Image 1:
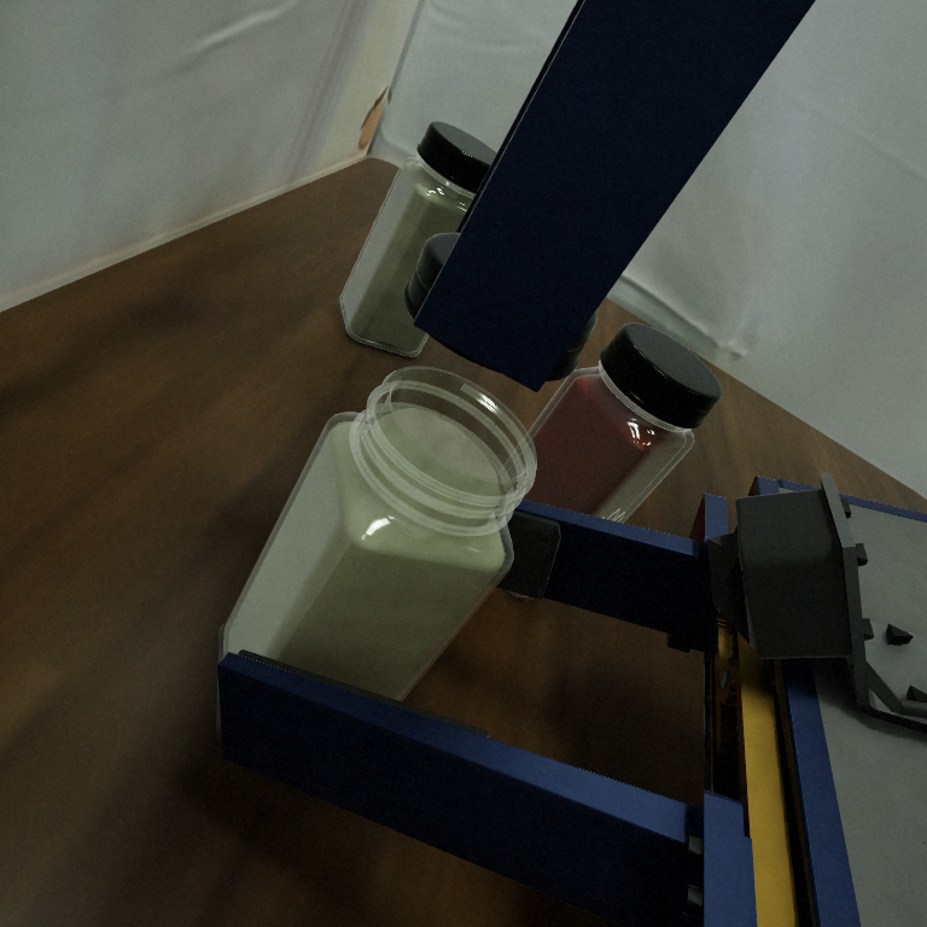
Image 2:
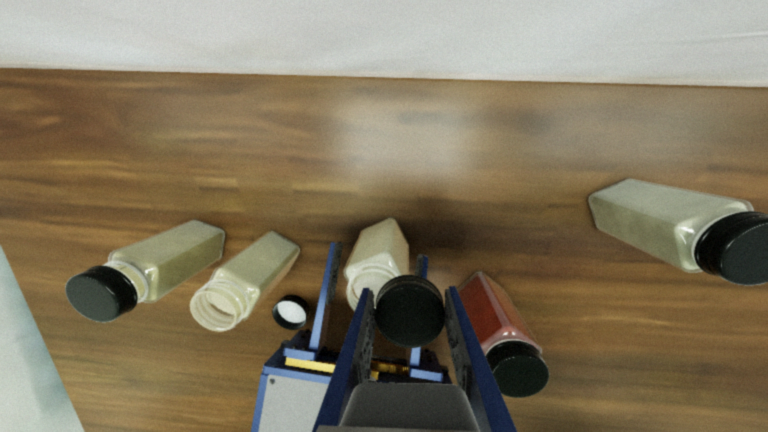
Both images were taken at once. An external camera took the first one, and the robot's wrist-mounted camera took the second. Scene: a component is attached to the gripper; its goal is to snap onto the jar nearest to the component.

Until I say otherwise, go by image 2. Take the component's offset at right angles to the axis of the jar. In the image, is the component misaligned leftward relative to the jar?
No
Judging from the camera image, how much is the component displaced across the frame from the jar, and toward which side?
23.5 mm toward the right
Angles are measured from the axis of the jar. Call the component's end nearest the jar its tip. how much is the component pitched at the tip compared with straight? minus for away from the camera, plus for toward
-7°
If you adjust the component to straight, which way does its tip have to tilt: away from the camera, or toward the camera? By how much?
Toward the camera, 7 degrees
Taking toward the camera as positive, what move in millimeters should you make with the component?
-5.4 mm
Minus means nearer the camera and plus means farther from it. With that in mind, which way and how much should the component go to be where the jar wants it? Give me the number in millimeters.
+5.4 mm
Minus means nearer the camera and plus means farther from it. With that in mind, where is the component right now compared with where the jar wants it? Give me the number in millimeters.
-5.4 mm
